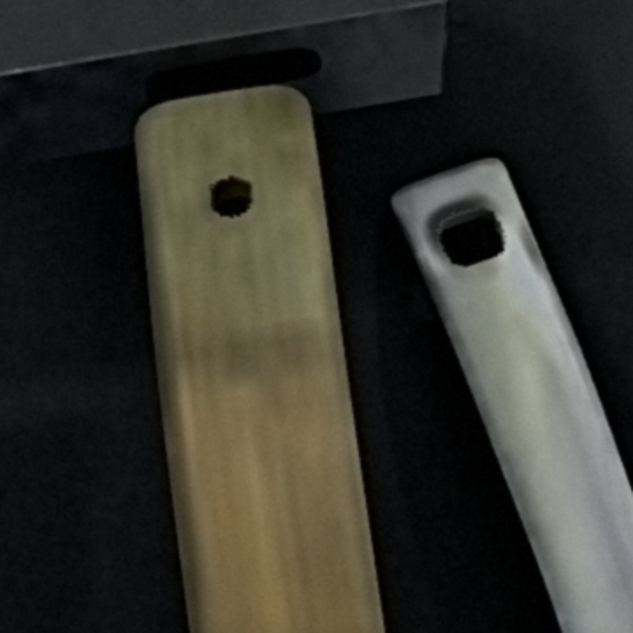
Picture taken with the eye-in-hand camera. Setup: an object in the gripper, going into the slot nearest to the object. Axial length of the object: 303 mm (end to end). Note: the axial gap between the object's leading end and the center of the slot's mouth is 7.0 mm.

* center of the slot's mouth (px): (231, 74)
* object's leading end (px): (220, 102)
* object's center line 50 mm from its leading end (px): (264, 417)
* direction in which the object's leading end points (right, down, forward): [-0.15, -0.92, 0.35]
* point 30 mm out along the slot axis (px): (258, 239)
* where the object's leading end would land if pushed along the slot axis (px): (214, 66)
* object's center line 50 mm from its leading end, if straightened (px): (267, 408)
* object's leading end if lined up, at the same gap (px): (237, 111)
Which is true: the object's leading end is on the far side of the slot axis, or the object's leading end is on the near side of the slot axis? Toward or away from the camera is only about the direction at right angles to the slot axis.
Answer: near side
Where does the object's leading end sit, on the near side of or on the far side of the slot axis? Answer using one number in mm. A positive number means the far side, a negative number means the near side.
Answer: -2
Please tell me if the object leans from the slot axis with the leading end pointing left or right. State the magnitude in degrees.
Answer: right, 0.8°
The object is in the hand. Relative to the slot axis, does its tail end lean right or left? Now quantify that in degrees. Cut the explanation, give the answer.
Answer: left, 0.8°
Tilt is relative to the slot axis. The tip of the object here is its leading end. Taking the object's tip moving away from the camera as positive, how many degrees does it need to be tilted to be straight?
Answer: 3.7°
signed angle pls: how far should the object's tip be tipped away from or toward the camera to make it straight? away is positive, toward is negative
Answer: +3.7°
